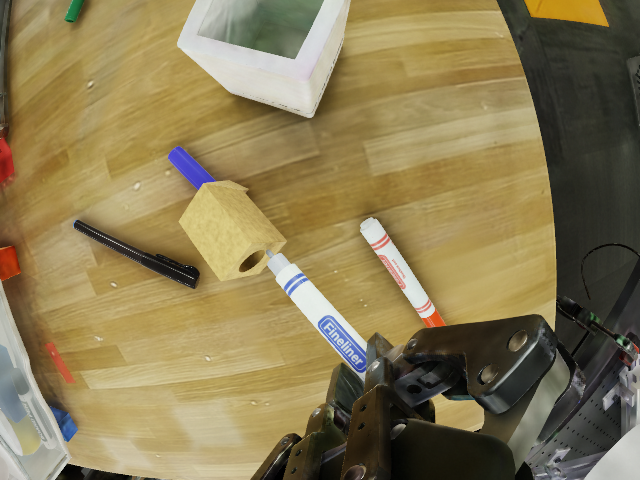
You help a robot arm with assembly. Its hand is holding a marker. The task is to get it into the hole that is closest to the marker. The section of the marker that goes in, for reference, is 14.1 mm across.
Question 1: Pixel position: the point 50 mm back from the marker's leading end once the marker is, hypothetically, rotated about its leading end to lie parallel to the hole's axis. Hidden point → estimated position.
x=324, y=315
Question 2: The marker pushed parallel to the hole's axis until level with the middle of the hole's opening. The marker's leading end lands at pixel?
x=265, y=248
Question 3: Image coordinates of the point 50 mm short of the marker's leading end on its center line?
x=323, y=315
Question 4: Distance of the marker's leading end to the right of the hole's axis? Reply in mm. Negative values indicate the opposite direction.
+11
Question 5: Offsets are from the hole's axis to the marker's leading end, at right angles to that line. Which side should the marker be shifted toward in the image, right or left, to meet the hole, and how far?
Left, 11 mm
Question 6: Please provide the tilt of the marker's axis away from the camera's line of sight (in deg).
65.3°
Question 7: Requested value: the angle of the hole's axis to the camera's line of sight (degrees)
70.0°
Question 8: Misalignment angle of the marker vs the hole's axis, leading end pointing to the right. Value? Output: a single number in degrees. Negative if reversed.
+0.7
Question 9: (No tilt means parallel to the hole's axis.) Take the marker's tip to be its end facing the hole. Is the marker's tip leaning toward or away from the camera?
It's leaning away from the camera.
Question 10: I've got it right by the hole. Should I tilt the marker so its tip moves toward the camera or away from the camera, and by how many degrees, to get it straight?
Tip toward the camera, 4.9°
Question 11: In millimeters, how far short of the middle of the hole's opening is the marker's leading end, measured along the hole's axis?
1 mm
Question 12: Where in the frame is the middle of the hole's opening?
x=252, y=261
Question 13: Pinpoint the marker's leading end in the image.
x=266, y=250
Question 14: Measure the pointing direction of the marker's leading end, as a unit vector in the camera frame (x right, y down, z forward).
[-0.65, -0.68, 0.33]
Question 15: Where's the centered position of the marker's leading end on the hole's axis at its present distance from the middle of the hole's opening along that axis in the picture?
x=253, y=262
